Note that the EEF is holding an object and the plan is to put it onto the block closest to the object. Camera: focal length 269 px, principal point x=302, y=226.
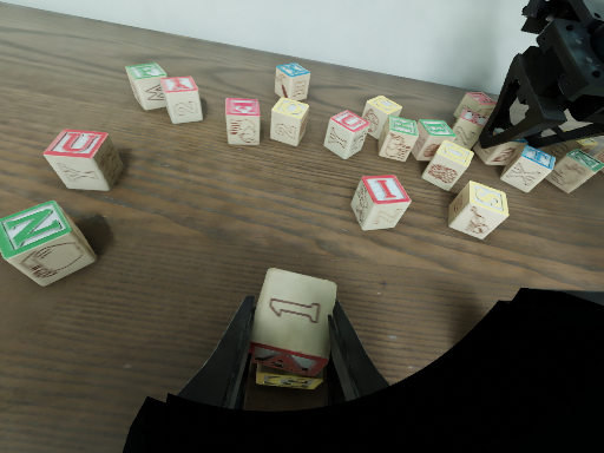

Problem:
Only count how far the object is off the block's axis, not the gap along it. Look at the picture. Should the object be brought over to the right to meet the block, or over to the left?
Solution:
right

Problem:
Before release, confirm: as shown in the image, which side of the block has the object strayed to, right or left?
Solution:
Left

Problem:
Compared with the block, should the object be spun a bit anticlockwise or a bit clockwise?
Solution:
anticlockwise

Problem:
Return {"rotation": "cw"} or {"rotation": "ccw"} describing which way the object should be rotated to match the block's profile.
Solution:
{"rotation": "ccw"}

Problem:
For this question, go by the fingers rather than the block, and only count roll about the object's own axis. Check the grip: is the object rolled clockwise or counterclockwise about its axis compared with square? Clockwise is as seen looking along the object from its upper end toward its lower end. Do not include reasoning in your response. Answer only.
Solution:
clockwise
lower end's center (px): x=287, y=333
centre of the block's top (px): x=294, y=339
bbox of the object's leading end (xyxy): [247, 296, 322, 377]
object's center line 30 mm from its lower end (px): x=296, y=308
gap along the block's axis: 2.0 mm
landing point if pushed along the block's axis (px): x=287, y=335
